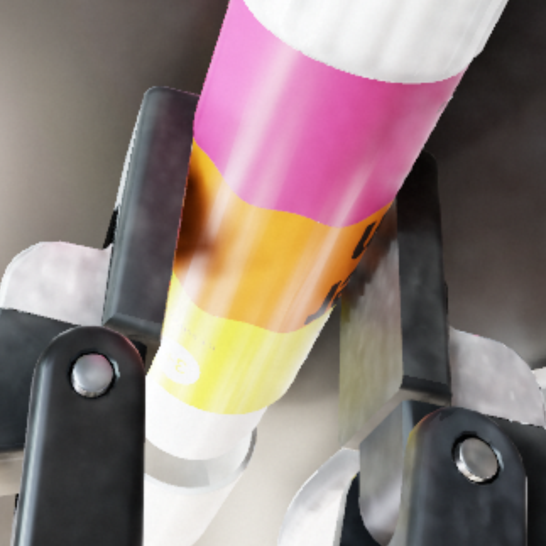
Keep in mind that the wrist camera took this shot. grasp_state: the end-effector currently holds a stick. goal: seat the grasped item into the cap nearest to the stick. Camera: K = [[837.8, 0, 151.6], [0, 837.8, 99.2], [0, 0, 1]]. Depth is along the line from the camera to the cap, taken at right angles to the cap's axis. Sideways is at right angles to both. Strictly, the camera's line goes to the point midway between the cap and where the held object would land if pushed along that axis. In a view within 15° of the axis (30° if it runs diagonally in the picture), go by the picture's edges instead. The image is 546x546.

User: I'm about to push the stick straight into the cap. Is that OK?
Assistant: Yes. It's lined up and straight, so guide it straight in.
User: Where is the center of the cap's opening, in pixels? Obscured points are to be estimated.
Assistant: (181, 414)
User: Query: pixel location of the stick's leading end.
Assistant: (188, 399)
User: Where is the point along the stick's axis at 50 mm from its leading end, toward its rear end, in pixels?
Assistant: (264, 220)
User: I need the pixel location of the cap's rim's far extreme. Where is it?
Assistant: (207, 359)
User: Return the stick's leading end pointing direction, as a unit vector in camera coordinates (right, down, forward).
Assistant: [-0.20, 0.76, 0.62]
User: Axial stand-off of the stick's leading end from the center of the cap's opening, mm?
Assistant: 5.6 mm
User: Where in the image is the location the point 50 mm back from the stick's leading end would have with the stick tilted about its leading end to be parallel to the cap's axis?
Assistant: (273, 224)
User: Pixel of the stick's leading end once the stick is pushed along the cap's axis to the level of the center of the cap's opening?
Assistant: (180, 414)
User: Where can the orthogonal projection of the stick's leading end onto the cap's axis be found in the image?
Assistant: (188, 399)
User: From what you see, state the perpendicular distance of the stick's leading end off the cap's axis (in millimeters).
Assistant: 0.0 mm
